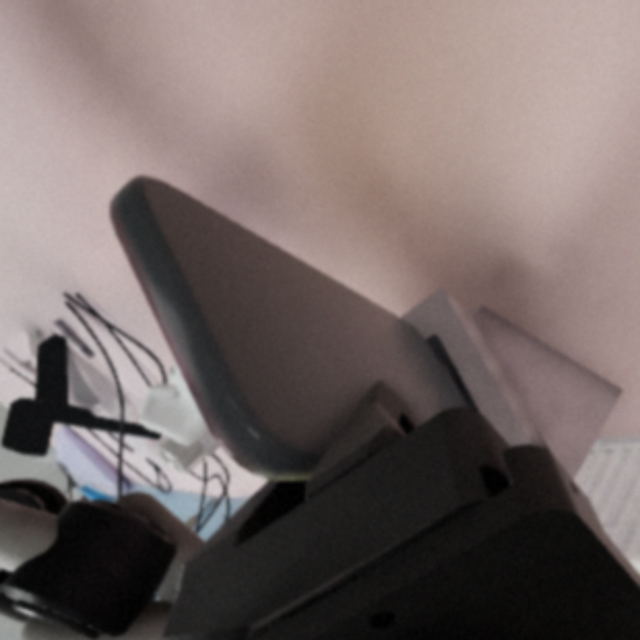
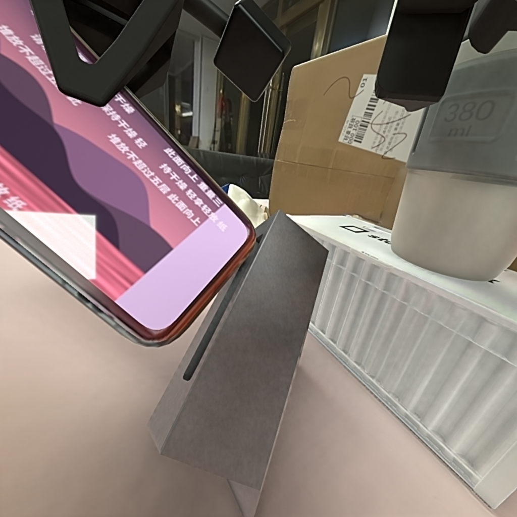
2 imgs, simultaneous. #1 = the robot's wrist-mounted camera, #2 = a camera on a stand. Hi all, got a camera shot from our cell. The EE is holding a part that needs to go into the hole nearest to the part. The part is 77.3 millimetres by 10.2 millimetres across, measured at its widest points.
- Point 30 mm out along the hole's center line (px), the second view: [174, 259]
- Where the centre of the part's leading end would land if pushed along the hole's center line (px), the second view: [230, 295]
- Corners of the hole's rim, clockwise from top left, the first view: [418, 345], [436, 332], [506, 460], [485, 473]
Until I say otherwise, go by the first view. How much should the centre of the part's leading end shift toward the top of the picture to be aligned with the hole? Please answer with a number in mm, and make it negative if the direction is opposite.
0.5
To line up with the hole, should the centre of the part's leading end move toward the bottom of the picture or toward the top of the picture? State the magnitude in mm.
0.5 mm up
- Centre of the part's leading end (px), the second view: [219, 288]
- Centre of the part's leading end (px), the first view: [449, 398]
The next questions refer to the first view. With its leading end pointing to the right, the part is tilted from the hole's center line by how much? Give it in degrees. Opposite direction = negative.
-4
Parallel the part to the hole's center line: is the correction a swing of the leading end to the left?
No
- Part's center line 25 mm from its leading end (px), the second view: [179, 250]
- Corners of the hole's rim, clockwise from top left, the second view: [254, 239], [264, 232], [189, 382], [181, 378]
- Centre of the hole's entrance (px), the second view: [228, 295]
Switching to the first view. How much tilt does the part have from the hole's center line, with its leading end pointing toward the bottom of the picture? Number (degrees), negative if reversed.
-10
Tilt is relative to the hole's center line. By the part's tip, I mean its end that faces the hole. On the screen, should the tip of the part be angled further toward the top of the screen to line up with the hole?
No
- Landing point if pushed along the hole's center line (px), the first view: [454, 401]
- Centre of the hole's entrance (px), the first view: [459, 399]
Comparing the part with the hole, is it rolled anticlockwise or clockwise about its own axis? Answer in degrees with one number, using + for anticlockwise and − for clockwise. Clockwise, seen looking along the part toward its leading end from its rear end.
-1
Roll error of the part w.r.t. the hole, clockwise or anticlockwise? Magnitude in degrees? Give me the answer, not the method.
1° clockwise
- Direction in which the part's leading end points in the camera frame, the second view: [0.68, 0.70, 0.20]
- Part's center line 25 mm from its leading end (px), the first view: [430, 391]
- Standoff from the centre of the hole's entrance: 6.2 mm
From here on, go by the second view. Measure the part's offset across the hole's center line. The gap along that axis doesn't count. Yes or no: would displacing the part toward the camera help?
No
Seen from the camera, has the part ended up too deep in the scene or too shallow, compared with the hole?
Too shallow
